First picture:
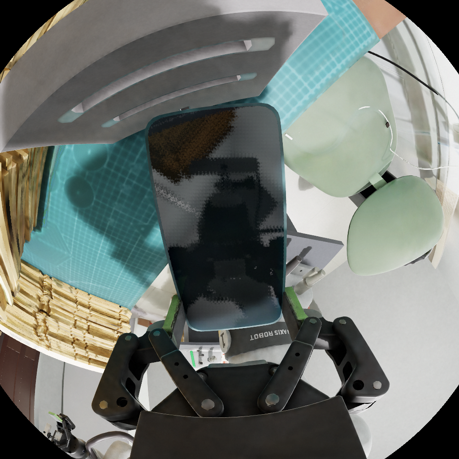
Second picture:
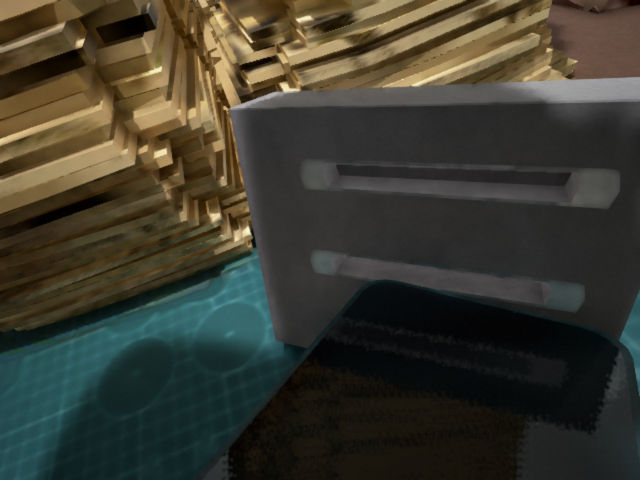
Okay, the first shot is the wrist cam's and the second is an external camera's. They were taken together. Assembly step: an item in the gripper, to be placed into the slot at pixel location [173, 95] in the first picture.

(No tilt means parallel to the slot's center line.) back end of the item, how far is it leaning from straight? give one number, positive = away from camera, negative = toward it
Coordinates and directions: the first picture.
-3°
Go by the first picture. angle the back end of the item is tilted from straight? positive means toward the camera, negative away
+3°
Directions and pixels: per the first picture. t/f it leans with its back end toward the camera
true
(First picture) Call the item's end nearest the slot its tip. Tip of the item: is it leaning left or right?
Right.
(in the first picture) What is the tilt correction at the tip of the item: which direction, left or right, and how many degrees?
Left, 9°
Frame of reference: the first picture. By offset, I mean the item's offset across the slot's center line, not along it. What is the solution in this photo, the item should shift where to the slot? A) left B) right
A
